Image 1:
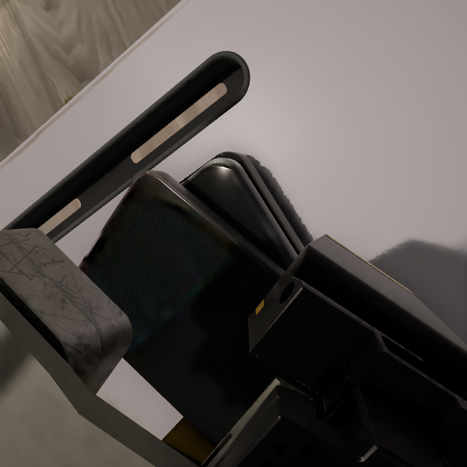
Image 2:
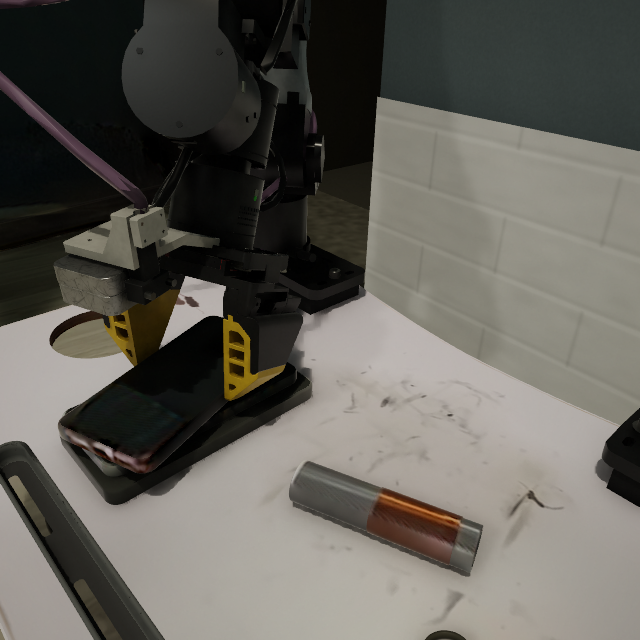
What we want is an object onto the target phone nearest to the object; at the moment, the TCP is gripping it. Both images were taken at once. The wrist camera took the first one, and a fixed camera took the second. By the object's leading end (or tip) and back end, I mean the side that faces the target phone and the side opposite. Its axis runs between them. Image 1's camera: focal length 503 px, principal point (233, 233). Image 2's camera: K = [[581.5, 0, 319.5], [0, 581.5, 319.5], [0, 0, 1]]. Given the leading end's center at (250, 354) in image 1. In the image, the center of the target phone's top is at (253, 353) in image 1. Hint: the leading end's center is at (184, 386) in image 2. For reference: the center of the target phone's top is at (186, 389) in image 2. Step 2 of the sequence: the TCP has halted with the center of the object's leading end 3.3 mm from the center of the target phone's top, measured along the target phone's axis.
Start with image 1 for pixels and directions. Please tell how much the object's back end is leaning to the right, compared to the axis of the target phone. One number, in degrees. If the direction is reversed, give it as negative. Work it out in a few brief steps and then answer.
Leading end at (250, 354)
10 mm back along its center line: (241, 362)
If it were straight, that would be at (241, 362)
The difference has a component of 0.4 px to the right
At about 2.49 px/mm, that's 0.4 / 2.49 = 0.2 mm
Its back end leans asin(0.2 / 10) = 1° that way, so its leading end points to the left
Final answer: 1
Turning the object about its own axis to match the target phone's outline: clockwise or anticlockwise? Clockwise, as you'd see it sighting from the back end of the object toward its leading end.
clockwise
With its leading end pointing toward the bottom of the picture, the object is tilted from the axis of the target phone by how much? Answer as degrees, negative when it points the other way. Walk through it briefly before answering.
Leading end at (250, 354)
10 mm back along its center line: (241, 362)
If it were straight, that would be at (241, 362)
The difference has a component of 0.0 px toward the bottom of the picture
At about 2.55 px/mm, that's 0.0 / 2.55 = 0.0 mm
Its back end leans asin(0.0 / 10) = 0° that way
Final answer: 0
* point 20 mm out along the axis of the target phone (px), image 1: (236, 370)
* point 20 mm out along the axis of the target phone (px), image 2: (183, 365)
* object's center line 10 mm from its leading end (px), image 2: (183, 374)
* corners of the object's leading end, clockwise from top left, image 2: (53, 437), (210, 323), (288, 346), (146, 478)
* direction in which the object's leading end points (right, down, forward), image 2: [-0.02, 0.87, 0.49]
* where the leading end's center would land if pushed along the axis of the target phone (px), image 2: (185, 390)
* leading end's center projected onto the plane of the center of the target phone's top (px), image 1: (252, 351)
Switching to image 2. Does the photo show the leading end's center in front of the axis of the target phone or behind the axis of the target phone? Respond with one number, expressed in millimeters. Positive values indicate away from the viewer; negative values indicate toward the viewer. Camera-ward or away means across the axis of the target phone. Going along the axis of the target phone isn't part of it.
-0.3
